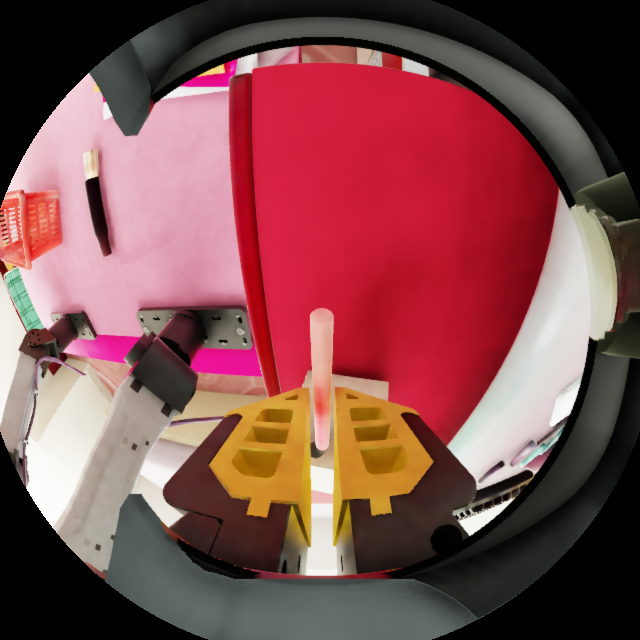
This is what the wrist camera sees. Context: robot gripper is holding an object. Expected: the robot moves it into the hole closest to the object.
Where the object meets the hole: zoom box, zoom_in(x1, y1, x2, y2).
zoom_in(290, 390, 390, 490)
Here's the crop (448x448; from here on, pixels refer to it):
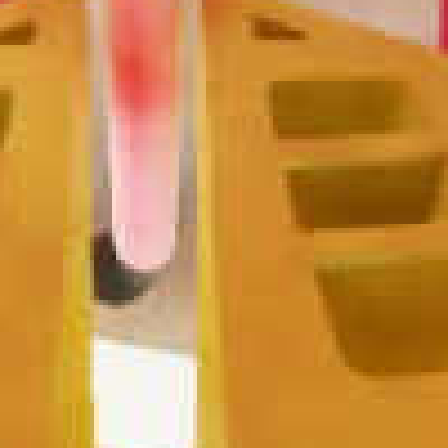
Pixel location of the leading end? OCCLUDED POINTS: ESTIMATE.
(144, 244)
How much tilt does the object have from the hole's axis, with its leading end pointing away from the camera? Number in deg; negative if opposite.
-1
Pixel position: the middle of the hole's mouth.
(114, 268)
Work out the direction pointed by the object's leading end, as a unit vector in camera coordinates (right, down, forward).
[0.01, 0.84, 0.54]
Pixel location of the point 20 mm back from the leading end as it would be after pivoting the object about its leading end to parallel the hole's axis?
(145, 165)
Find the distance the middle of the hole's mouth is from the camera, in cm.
13.5 cm
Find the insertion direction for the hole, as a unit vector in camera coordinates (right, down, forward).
[0.01, 0.83, 0.56]
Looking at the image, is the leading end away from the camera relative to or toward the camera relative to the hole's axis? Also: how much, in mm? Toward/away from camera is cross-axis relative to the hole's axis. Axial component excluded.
0.6 mm away
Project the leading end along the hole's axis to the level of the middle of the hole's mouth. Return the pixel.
(144, 263)
